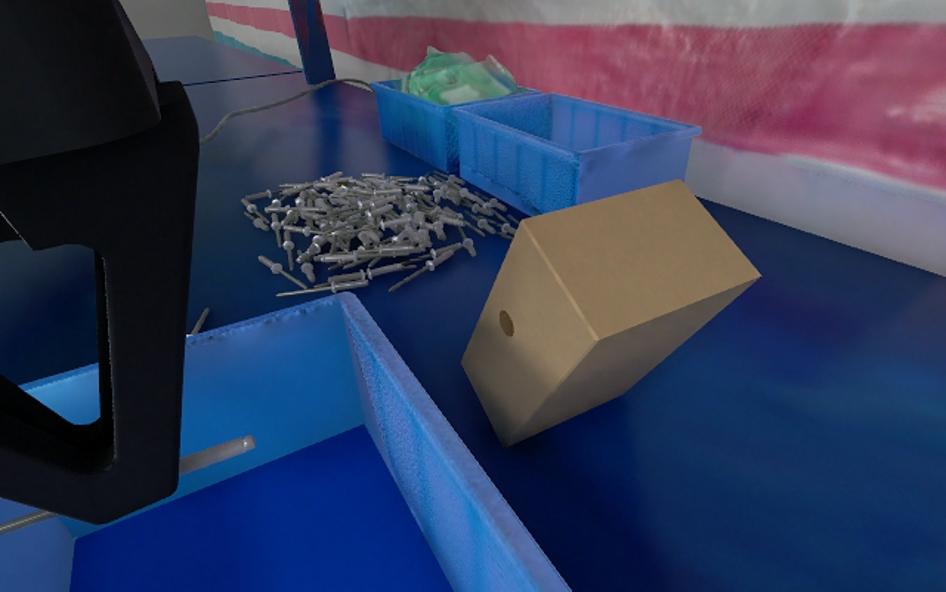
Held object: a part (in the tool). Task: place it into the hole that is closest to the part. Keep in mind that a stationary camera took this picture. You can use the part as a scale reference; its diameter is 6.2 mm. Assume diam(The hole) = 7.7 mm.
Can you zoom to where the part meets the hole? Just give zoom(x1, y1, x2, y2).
zoom(120, 92, 620, 592)
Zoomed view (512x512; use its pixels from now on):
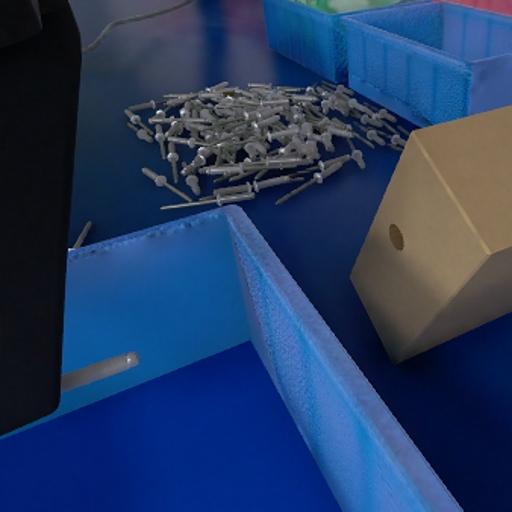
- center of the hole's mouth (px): (396, 237)
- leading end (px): (139, 356)
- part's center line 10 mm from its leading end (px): (88, 374)
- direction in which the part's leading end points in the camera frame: [0.88, -0.26, 0.40]
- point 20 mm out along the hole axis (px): (328, 260)
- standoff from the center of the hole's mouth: 67.1 mm
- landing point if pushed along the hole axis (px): (408, 257)
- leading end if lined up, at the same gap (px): (132, 329)
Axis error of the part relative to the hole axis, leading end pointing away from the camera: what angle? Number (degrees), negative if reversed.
1
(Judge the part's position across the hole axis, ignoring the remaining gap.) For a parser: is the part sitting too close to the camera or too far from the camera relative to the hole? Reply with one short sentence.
It is too close to the camera.
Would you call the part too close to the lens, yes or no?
Yes
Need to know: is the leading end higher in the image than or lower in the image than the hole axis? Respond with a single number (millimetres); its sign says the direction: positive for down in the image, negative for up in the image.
6.1
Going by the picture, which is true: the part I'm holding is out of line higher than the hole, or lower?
lower
